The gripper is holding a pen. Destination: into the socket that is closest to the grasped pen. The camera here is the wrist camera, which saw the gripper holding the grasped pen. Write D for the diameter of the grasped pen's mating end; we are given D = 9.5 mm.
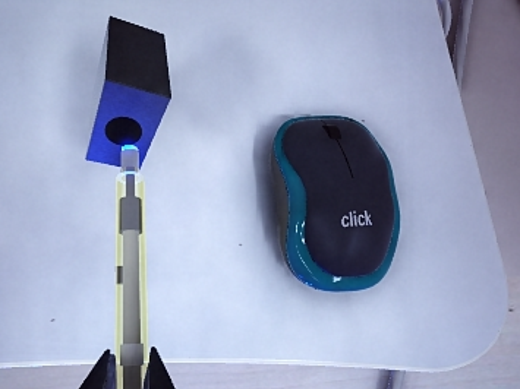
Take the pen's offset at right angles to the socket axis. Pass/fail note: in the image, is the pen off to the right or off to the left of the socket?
Off to the right

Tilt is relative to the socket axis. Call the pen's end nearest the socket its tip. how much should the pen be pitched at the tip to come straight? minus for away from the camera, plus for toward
-14°

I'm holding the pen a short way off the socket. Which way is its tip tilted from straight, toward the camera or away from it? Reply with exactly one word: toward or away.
toward
